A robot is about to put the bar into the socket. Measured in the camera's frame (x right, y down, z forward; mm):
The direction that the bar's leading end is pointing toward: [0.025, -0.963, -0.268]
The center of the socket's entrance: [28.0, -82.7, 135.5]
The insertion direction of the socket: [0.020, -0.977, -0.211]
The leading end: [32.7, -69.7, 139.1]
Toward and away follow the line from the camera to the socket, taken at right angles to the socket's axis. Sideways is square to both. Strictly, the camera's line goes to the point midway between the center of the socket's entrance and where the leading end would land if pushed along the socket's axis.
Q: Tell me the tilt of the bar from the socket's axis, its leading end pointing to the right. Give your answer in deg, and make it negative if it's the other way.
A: 1
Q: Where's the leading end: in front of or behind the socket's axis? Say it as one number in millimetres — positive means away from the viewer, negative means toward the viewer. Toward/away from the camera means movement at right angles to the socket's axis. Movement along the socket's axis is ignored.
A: 1.8
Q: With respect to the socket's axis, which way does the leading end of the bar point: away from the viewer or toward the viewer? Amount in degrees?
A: toward, 3°
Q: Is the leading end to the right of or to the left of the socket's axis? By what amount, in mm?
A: right, 4.7 mm
